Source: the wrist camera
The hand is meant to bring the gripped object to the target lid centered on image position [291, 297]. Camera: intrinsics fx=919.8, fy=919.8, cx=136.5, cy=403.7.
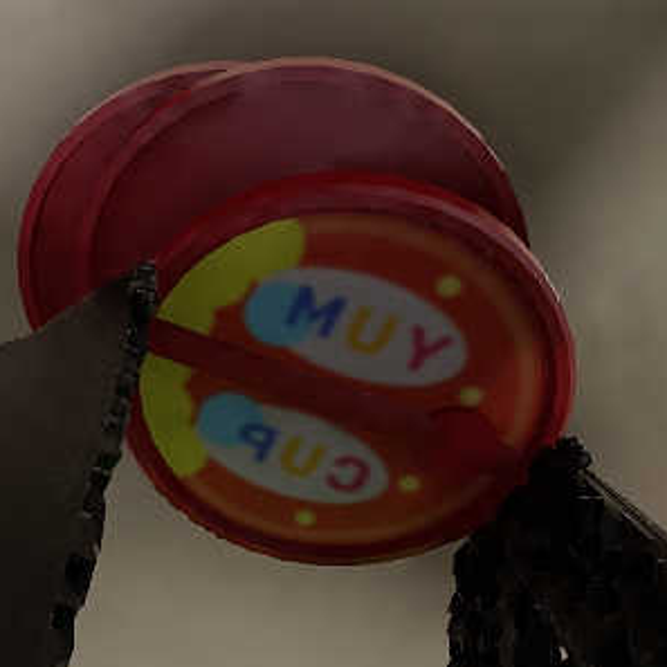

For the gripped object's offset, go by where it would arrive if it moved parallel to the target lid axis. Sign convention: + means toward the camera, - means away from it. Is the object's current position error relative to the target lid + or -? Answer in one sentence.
The error is -.
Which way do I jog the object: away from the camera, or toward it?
toward
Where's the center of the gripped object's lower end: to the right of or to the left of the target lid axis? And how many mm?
4.6 mm right
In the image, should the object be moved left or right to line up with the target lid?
Left
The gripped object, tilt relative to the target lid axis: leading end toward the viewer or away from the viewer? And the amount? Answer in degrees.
1 degree toward
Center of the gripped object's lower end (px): (332, 382)
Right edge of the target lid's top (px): (531, 296)
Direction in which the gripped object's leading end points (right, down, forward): [0.16, -0.55, 0.82]
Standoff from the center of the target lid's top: 2.4 mm
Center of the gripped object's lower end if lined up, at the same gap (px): (291, 307)
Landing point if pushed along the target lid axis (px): (331, 371)
